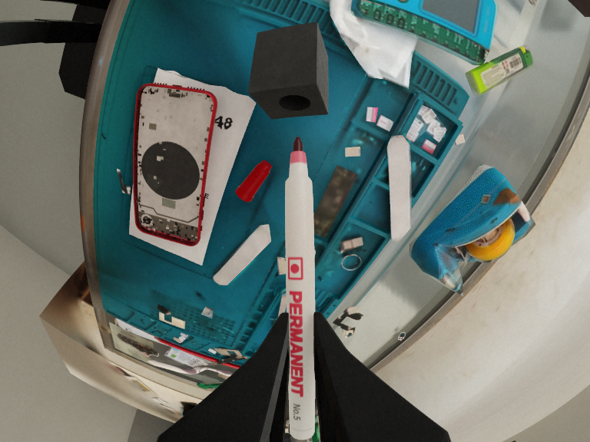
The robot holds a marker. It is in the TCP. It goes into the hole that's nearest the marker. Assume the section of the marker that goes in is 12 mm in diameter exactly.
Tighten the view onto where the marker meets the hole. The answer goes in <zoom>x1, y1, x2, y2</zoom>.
<zoom>180, 40, 360, 220</zoom>
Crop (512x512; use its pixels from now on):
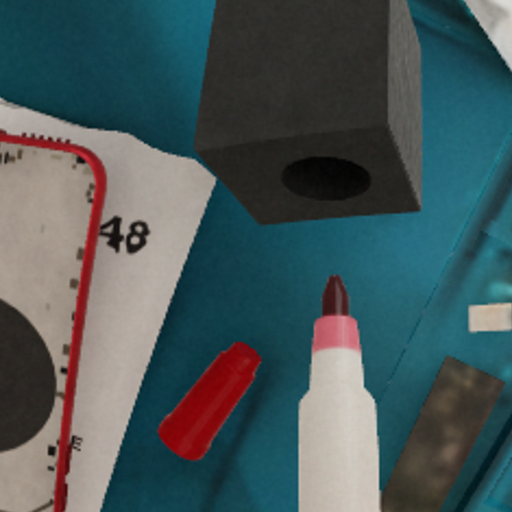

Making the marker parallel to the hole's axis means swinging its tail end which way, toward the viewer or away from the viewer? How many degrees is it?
away, 2.2°

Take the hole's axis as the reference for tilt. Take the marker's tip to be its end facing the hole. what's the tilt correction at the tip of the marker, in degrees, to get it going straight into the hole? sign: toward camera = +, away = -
+2.2°

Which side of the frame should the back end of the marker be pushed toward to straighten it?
Left

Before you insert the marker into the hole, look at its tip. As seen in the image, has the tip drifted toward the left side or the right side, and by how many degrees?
The left side, 3.5 degrees

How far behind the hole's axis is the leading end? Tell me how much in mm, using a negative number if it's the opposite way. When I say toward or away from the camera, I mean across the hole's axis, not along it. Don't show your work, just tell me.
-4.6

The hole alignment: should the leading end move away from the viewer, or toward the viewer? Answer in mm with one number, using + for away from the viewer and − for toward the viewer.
4.6

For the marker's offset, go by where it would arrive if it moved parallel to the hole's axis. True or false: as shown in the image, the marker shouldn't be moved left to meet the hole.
False

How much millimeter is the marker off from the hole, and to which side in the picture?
2.3 mm to the right

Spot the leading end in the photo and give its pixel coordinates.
(334, 274)

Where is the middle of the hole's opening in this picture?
(326, 179)

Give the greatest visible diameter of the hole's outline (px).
91 px

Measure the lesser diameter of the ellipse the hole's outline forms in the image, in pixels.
44 px

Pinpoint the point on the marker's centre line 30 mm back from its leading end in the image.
(338, 455)

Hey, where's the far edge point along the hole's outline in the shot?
(325, 200)

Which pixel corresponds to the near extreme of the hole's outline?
(326, 156)

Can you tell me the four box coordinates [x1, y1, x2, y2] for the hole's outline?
[280, 156, 371, 200]

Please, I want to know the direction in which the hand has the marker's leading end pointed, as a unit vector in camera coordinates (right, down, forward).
[-0.02, -0.99, 0.11]

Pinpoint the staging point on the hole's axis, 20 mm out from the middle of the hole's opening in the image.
(320, 281)

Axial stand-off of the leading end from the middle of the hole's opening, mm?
20.5 mm

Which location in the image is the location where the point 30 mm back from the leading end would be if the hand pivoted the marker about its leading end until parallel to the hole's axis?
(326, 456)

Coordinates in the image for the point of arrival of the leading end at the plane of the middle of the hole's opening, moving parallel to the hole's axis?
(339, 167)
